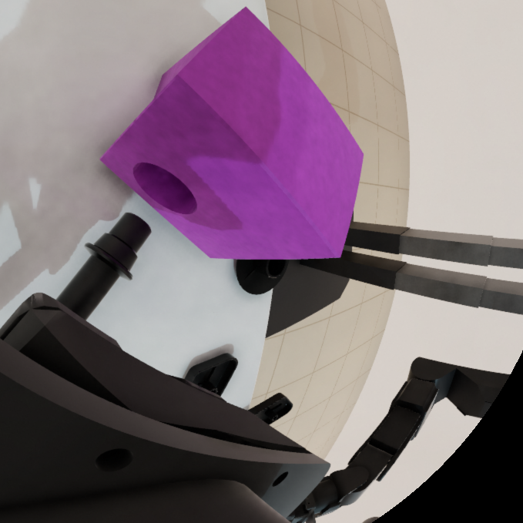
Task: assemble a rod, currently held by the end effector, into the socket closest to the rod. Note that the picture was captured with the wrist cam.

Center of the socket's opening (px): [163, 189]
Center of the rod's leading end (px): [138, 222]
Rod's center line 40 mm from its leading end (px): [83, 293]
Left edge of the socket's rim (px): [133, 167]
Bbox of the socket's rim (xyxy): [132, 162, 196, 214]
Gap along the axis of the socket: 12.5 mm
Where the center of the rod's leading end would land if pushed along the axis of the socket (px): [154, 201]
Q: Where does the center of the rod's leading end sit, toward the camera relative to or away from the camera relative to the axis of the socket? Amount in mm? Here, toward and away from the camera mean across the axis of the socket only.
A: Away, 17.0 mm
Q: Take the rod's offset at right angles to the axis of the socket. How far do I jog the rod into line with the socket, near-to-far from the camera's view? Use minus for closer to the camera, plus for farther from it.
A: -17.0 mm
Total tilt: 0°
